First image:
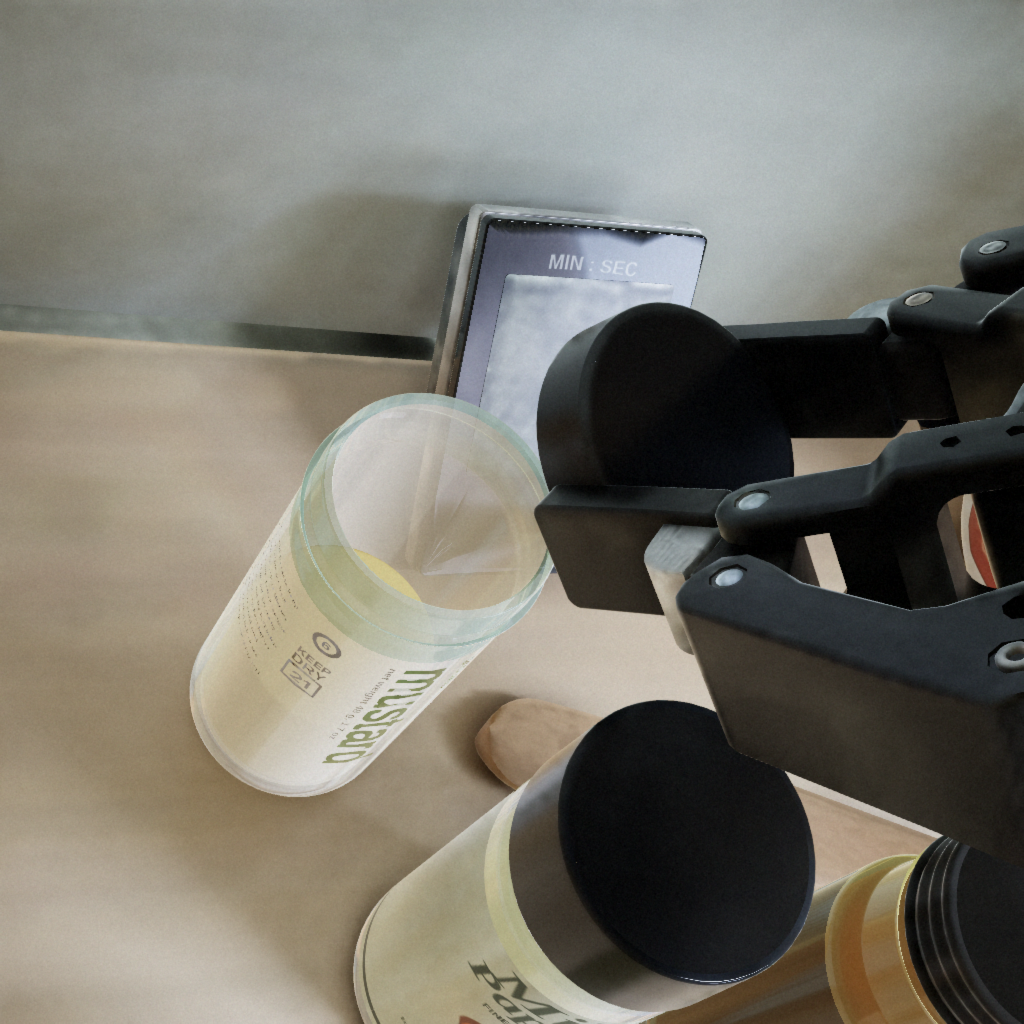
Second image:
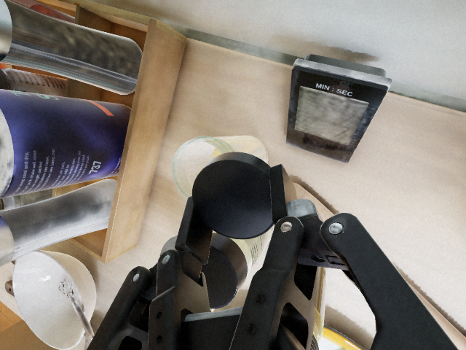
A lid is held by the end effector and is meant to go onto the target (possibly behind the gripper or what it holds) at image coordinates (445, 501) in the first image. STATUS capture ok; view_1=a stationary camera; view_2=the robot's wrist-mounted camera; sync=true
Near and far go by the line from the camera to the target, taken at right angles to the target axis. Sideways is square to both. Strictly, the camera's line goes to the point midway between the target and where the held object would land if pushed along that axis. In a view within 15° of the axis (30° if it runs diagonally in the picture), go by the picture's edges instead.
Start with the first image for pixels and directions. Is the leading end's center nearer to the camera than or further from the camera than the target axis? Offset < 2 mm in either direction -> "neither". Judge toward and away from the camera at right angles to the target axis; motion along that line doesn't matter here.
further

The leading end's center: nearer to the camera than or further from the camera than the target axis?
further

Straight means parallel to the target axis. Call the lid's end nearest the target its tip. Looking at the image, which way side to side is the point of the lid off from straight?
Left

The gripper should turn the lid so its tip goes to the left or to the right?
So the tip goes to the right.

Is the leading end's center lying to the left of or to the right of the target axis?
right

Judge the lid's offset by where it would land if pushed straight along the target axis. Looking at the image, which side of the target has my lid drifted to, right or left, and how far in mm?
Right, 21.9 mm
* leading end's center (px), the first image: [648, 455]
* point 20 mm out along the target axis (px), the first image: [488, 447]
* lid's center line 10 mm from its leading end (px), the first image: [684, 439]
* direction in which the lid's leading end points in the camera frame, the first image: [-0.58, 0.25, 0.78]
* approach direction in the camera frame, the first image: [-0.39, 0.45, 0.80]
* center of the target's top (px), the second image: [199, 172]
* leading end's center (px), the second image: [239, 192]
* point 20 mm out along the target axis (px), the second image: [183, 176]
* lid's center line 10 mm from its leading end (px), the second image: [235, 200]
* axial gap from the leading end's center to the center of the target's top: 13.9 mm
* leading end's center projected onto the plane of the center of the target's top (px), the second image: [246, 187]
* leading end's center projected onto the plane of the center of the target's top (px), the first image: [614, 490]

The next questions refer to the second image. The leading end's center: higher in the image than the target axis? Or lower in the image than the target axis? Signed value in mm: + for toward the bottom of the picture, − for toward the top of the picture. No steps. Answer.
21.6

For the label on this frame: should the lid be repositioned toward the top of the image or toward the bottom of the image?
Top
